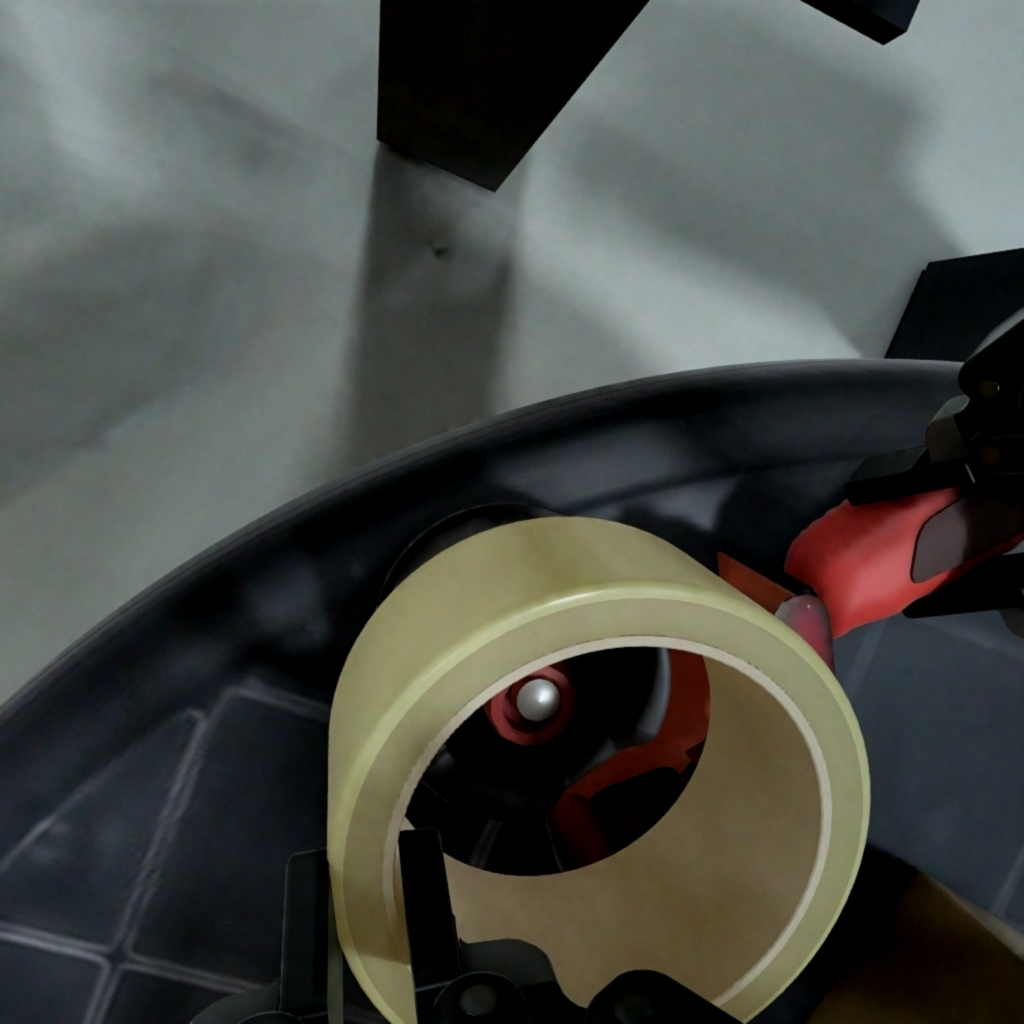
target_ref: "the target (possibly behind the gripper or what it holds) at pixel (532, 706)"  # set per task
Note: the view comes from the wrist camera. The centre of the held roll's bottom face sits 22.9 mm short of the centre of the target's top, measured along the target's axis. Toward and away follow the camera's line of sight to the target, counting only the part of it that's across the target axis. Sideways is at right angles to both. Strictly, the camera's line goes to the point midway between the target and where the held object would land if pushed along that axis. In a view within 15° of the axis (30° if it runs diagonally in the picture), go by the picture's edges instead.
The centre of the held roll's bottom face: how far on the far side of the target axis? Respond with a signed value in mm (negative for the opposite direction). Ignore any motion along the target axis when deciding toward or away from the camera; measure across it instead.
-4.5
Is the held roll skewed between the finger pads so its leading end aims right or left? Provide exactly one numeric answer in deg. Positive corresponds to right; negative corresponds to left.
0
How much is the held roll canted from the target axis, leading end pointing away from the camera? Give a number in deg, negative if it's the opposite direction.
-3
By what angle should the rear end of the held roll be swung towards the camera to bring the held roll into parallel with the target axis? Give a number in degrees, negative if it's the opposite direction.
+3
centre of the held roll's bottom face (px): (551, 725)
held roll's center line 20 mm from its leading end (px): (574, 770)
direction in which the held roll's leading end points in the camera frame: [-0.19, -0.23, 0.95]
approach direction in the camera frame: [-0.16, -0.18, 0.97]
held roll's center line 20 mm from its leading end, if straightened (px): (571, 767)
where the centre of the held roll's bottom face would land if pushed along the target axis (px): (532, 687)
